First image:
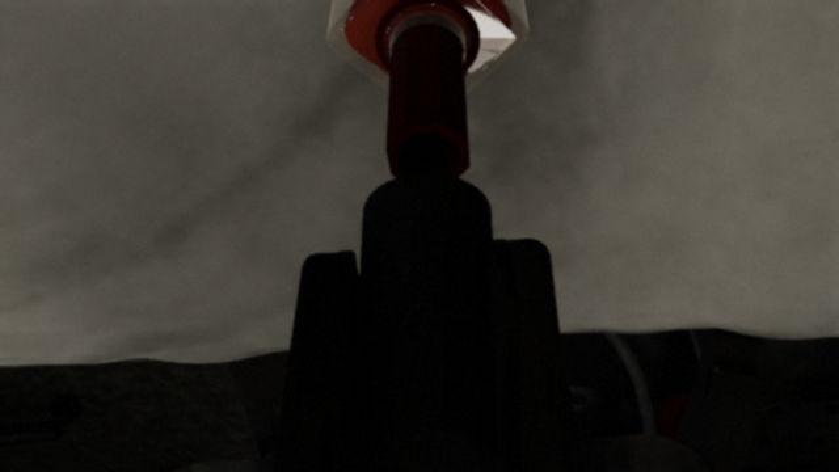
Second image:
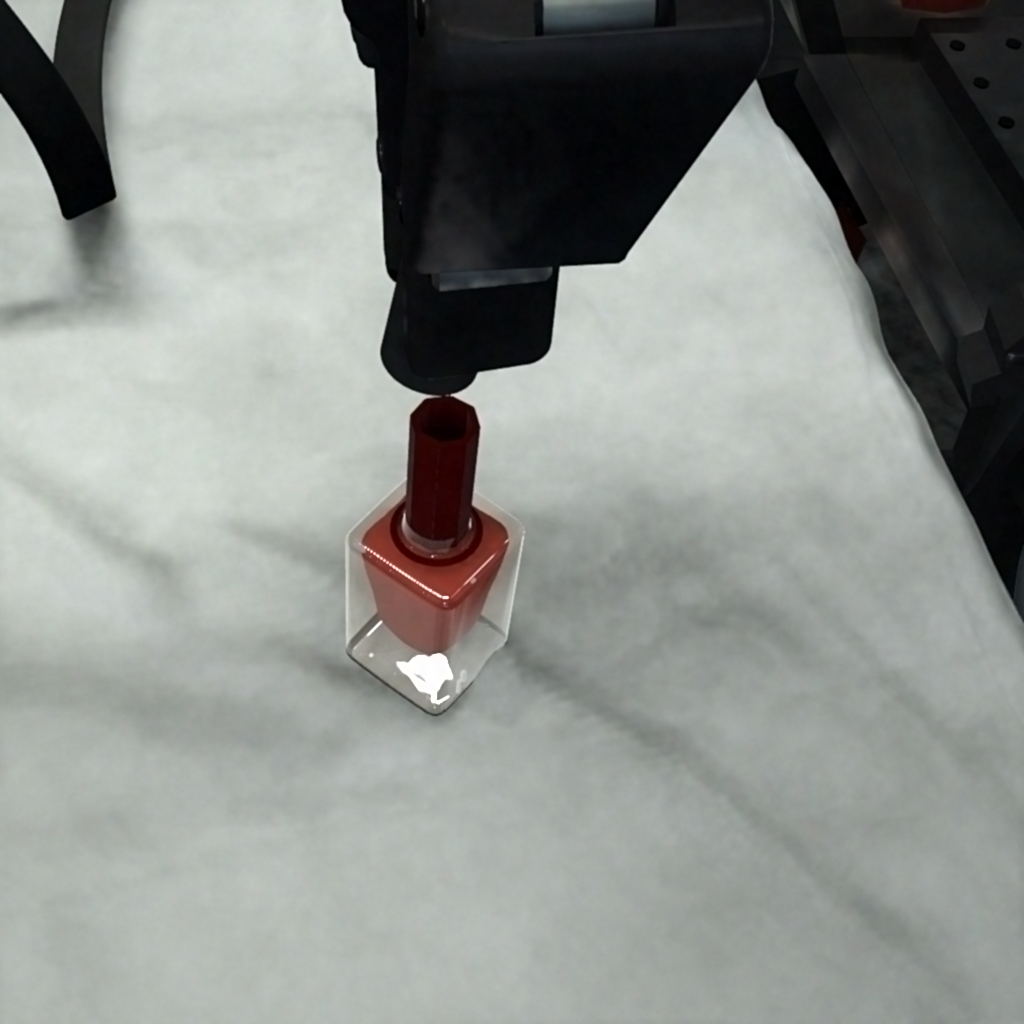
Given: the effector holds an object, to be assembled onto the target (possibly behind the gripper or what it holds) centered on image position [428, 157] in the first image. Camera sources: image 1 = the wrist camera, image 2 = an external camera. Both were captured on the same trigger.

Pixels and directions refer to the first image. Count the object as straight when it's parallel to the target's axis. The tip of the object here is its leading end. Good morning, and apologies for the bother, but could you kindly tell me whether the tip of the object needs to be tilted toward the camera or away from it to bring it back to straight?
Away
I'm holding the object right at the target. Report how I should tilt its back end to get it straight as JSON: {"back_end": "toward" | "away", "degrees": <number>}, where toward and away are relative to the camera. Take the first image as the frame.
{"back_end": "toward", "degrees": 9}
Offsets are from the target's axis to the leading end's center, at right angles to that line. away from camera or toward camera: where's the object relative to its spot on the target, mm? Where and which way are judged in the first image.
toward camera, 3.6 mm
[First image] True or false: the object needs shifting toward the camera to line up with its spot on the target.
False
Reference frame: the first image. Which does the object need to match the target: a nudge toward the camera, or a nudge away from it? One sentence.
It needs a nudge away from the camera.
